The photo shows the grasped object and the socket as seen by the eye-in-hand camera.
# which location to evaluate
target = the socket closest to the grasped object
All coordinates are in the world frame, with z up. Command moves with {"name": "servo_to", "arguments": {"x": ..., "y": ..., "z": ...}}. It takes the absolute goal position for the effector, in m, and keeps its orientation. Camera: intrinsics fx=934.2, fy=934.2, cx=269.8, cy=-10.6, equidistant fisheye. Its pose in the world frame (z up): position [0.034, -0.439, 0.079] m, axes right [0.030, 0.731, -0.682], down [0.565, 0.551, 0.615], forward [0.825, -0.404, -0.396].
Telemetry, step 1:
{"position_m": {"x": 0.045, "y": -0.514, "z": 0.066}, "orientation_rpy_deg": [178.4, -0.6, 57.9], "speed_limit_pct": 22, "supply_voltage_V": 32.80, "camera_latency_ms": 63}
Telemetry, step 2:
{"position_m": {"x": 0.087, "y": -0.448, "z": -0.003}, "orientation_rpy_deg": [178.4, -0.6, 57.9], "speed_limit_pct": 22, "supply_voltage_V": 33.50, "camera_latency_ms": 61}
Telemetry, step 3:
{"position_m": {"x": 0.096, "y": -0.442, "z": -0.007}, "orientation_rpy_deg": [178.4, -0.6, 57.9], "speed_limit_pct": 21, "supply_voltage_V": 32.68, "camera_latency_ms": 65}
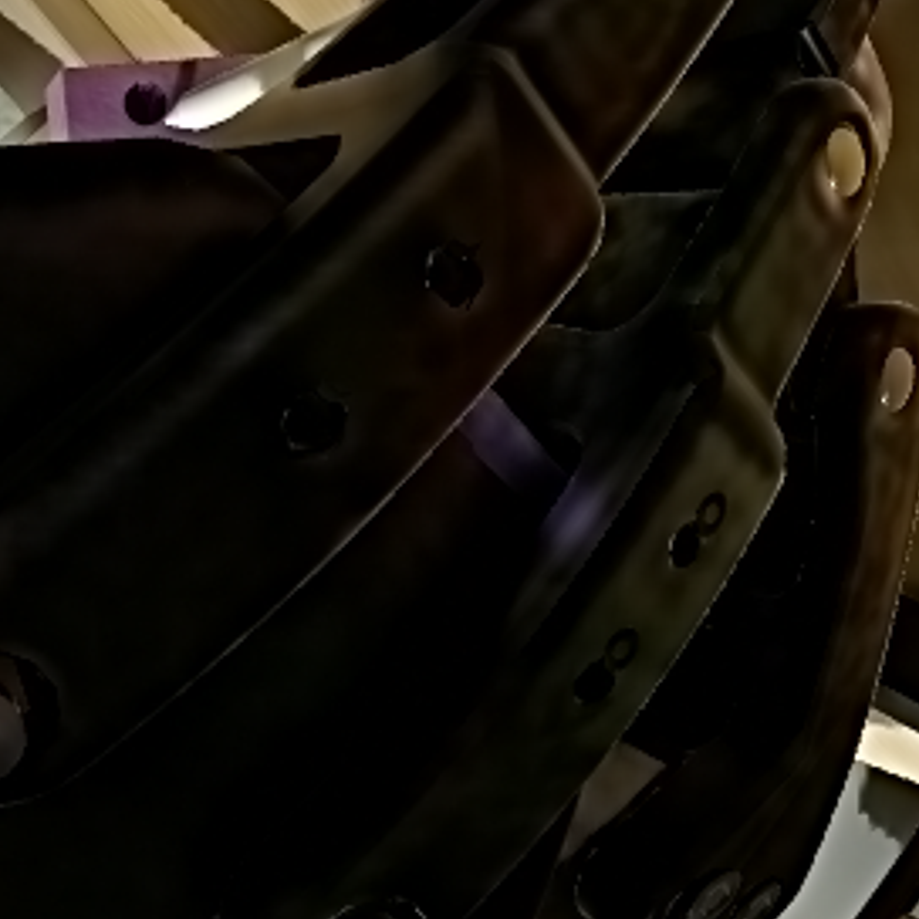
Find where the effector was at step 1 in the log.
{"x": 0.045, "y": -0.514, "z": 0.066}

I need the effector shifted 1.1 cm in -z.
{"name": "servo_to", "arguments": {"x": 0.096, "y": -0.442, "z": -0.018}}

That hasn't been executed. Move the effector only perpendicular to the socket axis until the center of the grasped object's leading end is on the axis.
{"name": "servo_to", "arguments": {"x": 0.093, "y": -0.448, "z": -0.007}}
